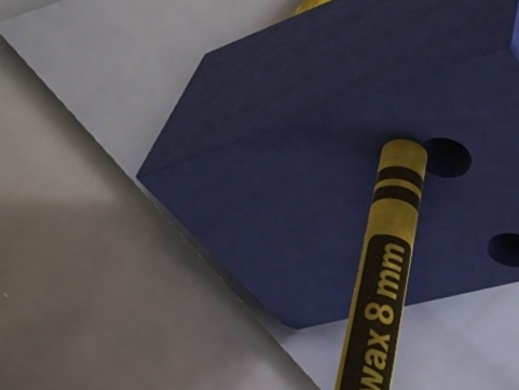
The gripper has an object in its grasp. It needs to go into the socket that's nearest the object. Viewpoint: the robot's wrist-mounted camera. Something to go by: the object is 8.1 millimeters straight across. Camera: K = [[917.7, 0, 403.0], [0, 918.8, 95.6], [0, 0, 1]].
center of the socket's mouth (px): x=444, y=158
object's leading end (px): x=405, y=152
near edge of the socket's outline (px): x=449, y=138
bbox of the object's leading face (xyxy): [382, 137, 427, 165]
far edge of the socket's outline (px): x=438, y=176
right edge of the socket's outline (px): x=471, y=165
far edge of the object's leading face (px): x=401, y=165
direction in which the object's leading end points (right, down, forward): [0.14, -0.75, 0.64]
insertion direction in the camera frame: [0.19, -0.65, 0.74]
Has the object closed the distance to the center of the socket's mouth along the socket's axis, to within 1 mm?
yes
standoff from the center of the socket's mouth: 0.7 mm
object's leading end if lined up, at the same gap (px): x=443, y=160
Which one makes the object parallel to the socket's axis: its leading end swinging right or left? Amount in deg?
right, 4 degrees
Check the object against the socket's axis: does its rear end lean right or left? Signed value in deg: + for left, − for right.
-4
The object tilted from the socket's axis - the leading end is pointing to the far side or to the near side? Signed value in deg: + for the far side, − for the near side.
-7
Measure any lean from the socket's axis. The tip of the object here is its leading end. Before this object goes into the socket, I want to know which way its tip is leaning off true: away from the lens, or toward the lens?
Toward the lens
